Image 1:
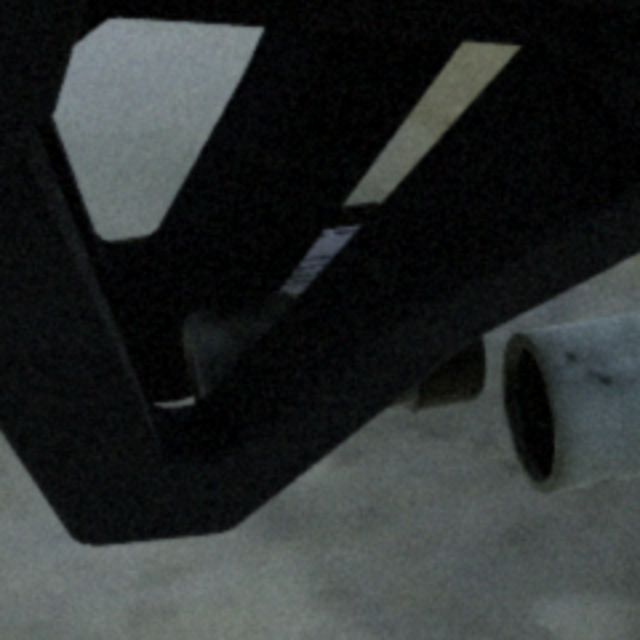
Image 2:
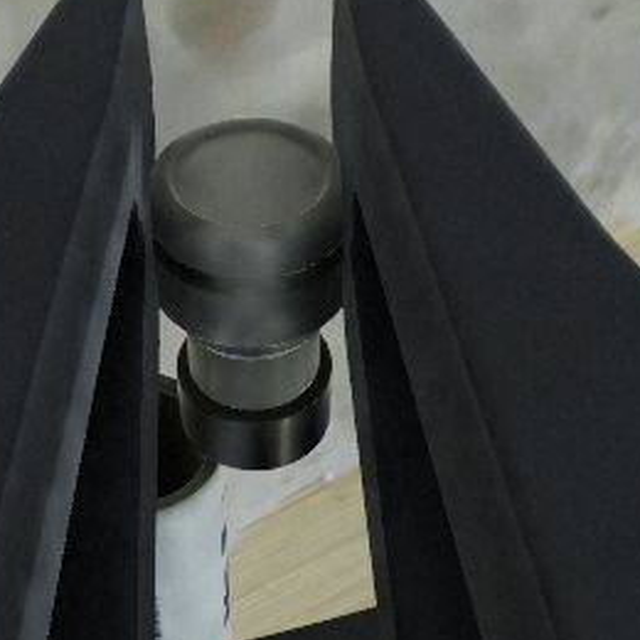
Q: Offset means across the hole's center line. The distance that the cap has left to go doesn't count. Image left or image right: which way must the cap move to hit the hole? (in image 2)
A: Image left
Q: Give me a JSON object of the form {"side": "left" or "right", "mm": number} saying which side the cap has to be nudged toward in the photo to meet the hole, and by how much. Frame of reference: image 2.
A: {"side": "left", "mm": 9.7}
